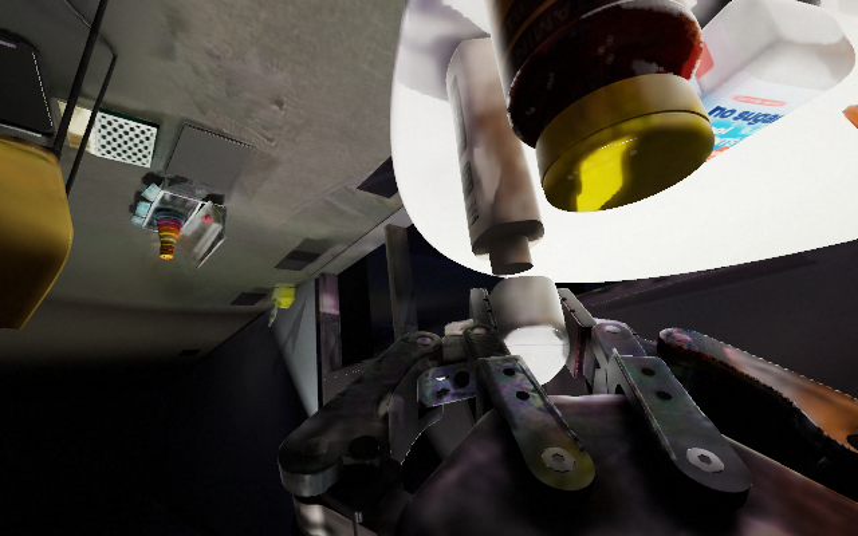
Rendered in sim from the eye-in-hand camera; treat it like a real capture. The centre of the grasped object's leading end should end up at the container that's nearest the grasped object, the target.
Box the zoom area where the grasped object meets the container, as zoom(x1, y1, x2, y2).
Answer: zoom(440, 210, 620, 390)
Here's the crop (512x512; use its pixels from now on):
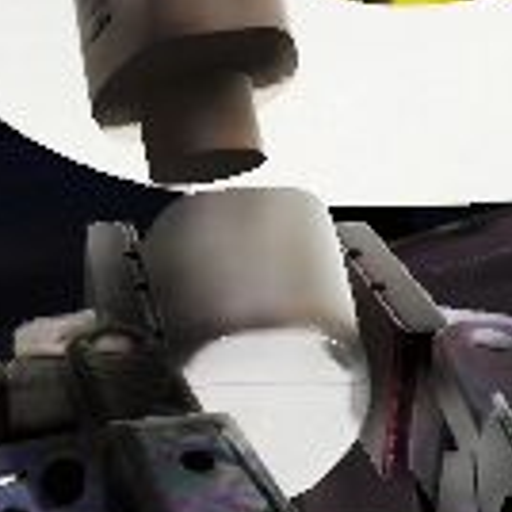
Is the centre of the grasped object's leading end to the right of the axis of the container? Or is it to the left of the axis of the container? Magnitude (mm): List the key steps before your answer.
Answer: Leading end at (229, 289), container at (208, 168)
Gap along the axis ≈ 18.6 mm
Pushed straight on, it lands at (206, 172)
Its miss has a component of 2.7 px left
Scale that way ≈ 6.64 px/mm
Offset = 2.7 / 6.64 = 0.4 mm
=> 0.4 mm left
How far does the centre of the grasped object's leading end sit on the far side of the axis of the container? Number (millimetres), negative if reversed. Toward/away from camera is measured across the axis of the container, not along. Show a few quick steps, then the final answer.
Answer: Leading end at (229, 289), container at (208, 168)
Gap along the axis ≈ 18.6 mm
Pushed straight on, it lands at (206, 172)
Its miss has a component of 3.4 px to the far side
Scale that way ≈ 1.74 px/mm
Offset = 3.4 / 1.74 = 2.0 mm
=> 2.0
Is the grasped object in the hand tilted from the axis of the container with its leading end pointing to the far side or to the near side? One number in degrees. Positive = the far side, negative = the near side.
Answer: 27
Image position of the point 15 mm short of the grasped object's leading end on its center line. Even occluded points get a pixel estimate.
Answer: (247, 375)
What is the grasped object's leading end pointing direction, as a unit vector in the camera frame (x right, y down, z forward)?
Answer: [0.01, -0.71, 0.70]
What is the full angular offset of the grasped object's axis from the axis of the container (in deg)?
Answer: 27
